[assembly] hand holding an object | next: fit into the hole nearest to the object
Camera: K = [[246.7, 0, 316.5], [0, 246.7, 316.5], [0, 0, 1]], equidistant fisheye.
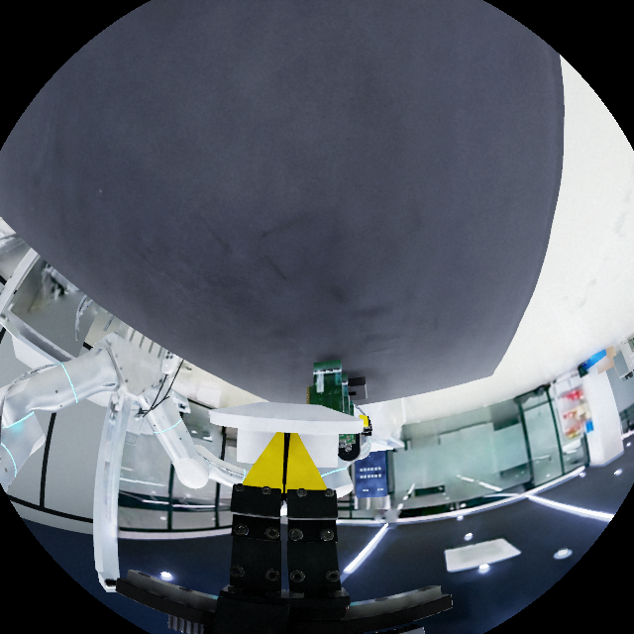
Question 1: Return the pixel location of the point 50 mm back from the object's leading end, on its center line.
[290, 407]
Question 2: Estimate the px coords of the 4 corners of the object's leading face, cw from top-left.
[266, 401], [316, 404], [316, 409], [266, 406]
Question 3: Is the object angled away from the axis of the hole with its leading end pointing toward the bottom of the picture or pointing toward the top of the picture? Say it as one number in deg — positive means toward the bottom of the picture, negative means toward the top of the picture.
4
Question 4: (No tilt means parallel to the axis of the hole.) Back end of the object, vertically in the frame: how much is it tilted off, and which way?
4°, up
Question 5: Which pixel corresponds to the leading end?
[291, 405]
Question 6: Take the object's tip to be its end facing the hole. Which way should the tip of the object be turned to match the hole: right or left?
Right
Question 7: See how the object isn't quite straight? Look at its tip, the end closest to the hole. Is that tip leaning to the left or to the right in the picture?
Left
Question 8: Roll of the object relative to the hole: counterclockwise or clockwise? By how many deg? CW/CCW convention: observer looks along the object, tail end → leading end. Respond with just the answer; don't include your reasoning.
clockwise, 7 degrees
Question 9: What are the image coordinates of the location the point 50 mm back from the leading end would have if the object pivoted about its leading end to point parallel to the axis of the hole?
[276, 410]
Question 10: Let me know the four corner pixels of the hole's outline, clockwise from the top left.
[319, 394], [355, 391], [356, 394], [320, 398]
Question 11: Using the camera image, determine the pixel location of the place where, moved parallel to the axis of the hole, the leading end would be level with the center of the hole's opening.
[324, 395]
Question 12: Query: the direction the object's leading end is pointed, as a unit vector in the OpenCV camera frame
[-0.09, 0.31, 0.95]
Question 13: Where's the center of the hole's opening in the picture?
[337, 395]
